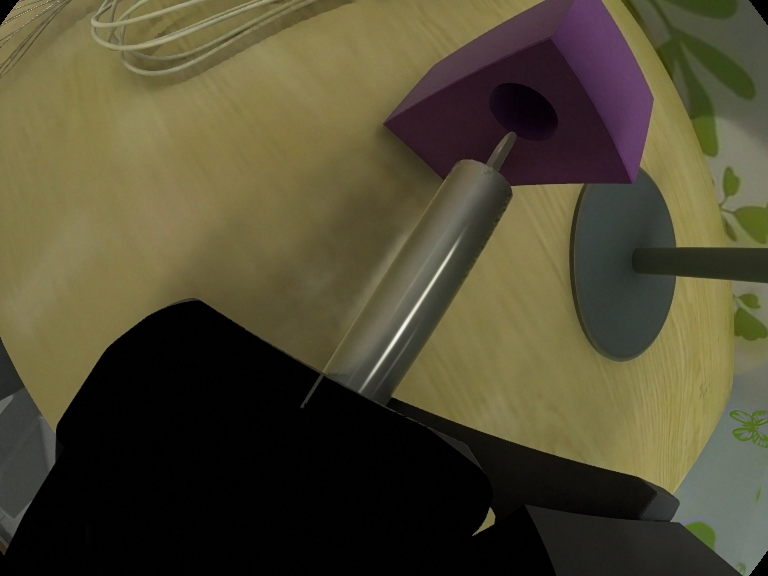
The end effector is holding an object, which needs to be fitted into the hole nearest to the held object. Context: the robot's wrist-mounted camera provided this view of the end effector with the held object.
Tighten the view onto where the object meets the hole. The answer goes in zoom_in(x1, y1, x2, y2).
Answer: zoom_in(320, 0, 640, 320)
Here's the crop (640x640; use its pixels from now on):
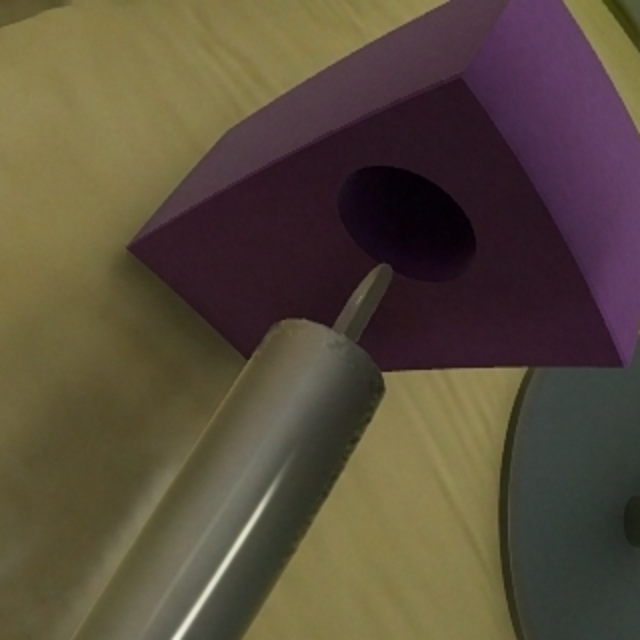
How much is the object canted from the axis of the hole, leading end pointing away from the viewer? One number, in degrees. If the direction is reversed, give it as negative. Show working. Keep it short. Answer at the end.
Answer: Leading end at (381, 269)
50 mm back along its center line: (208, 560)
If it were straight, that would be at (202, 555)
The difference has a component of 0.8 px away from the viewer
At about 1.21 px/mm, that's 0.8 / 1.21 = 0.7 mm
Its tail end leans asin(0.7 / 50) = 1° that way, so its leading end points toward the viewer
So: -1
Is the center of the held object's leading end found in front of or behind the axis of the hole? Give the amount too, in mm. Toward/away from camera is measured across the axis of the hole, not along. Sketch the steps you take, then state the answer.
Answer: Leading end at (381, 269), hole at (405, 226)
Gap along the axis ≈ 2.6 mm
Pushed straight in, it lands at (388, 258)
Its miss has a component of 35.9 px away from the viewer
Scale that way ≈ 4.36 px/mm
Offset = 35.9 / 4.36 = 8.2 mm
So: Behind, 8.2 mm
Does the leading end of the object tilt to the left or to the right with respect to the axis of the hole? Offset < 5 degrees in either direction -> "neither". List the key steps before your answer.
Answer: Leading end at (381, 269)
50 mm back along its center line: (208, 560)
If it were straight, that would be at (202, 555)
The difference has a component of 7.5 px to the right
At about 8.2 px/mm, that's 7.5 / 8.2 = 0.9 mm
Its tail end leans asin(0.9 / 50) = 1° that way, so its leading end points to the left
So: neither
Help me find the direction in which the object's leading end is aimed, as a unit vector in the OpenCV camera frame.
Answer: [0.53, -0.84, 0.05]
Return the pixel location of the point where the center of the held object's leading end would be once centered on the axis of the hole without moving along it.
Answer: (398, 238)
